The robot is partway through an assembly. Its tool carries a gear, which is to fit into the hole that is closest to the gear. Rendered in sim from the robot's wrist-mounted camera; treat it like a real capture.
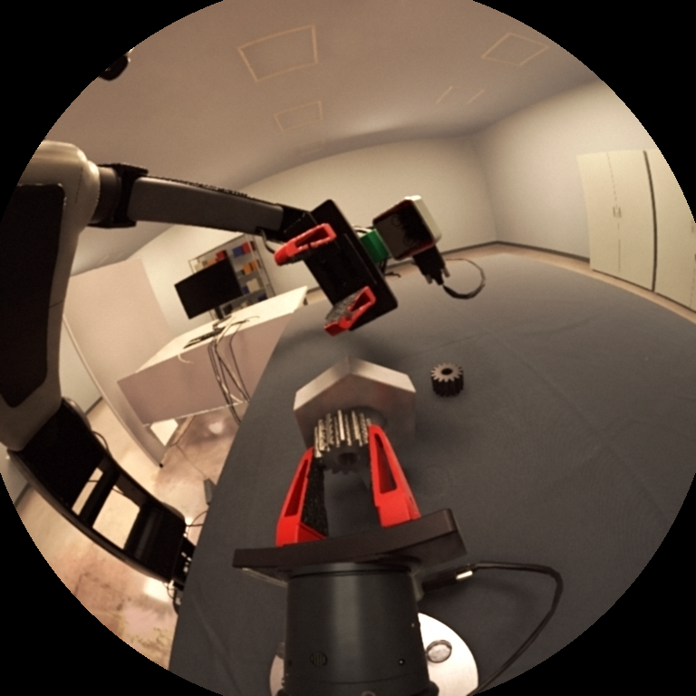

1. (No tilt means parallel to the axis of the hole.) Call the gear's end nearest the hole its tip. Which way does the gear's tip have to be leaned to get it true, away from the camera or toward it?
Away

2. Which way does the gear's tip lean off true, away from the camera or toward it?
Toward

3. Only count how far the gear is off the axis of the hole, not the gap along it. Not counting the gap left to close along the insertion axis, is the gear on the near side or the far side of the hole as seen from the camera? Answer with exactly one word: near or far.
near

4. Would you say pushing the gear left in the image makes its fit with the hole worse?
Yes

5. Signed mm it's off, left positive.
10.9 mm

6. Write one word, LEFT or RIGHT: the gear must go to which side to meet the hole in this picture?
RIGHT
